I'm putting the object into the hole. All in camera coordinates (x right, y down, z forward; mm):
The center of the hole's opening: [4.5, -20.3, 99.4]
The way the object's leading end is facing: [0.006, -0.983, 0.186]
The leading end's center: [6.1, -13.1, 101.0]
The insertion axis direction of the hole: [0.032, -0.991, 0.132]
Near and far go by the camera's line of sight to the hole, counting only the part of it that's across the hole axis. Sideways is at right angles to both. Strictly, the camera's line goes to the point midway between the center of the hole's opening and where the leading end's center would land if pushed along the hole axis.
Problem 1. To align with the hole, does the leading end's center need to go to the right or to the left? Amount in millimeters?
Left, 1.7 mm
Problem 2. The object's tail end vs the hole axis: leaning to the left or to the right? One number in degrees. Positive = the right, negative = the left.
2
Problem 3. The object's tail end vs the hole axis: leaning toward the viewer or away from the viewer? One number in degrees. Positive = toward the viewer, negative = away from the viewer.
3
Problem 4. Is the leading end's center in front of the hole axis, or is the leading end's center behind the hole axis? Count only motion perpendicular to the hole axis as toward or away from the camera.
Behind
